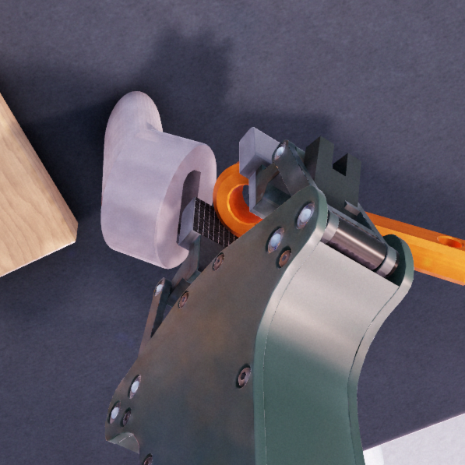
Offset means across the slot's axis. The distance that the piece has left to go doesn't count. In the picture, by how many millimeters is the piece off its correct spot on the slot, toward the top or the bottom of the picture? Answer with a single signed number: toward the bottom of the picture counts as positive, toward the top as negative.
-8.8 mm
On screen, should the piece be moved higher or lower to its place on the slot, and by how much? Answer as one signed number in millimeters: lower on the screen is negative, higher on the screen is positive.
-8.8 mm
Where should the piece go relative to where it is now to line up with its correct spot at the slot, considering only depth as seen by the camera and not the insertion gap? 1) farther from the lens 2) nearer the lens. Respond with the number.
1
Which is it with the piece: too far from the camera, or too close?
Too close to the camera, 4.7 mm.
